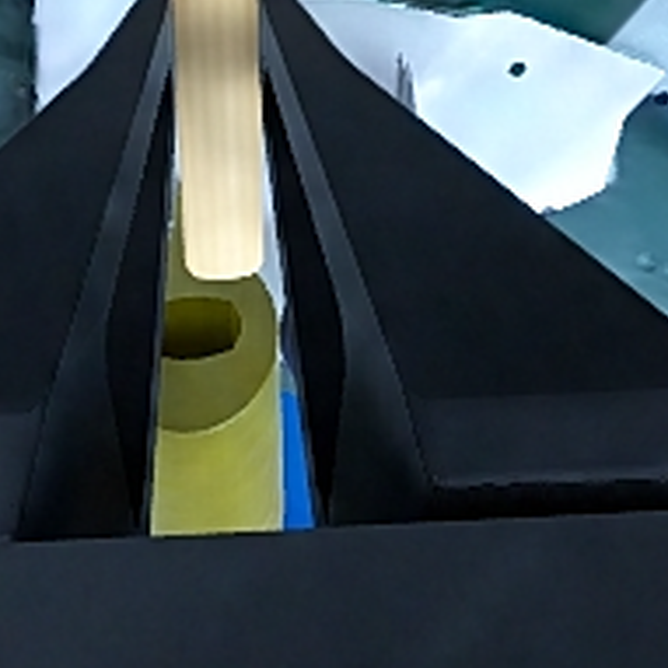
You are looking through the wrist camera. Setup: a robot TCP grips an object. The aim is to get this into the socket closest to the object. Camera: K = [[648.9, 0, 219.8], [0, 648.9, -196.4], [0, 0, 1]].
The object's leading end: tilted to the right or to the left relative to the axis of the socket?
Left

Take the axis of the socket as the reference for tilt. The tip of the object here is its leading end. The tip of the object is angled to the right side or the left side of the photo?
It is angled to the left side.

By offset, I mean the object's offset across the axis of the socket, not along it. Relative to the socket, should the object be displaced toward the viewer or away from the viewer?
Away from the viewer

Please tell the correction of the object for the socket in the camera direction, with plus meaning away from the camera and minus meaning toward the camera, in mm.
+3.3 mm

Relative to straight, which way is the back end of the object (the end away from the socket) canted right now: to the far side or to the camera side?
Far side

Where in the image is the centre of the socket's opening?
(191, 326)

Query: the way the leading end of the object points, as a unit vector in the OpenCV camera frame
[0.03, 0.97, 0.23]

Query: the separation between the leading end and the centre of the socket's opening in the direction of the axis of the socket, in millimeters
20.2 mm

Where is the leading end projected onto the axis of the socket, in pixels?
(184, 254)

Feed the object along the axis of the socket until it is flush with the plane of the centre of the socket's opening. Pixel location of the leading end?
(229, 339)

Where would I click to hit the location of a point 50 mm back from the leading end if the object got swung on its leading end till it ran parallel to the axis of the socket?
(210, 50)
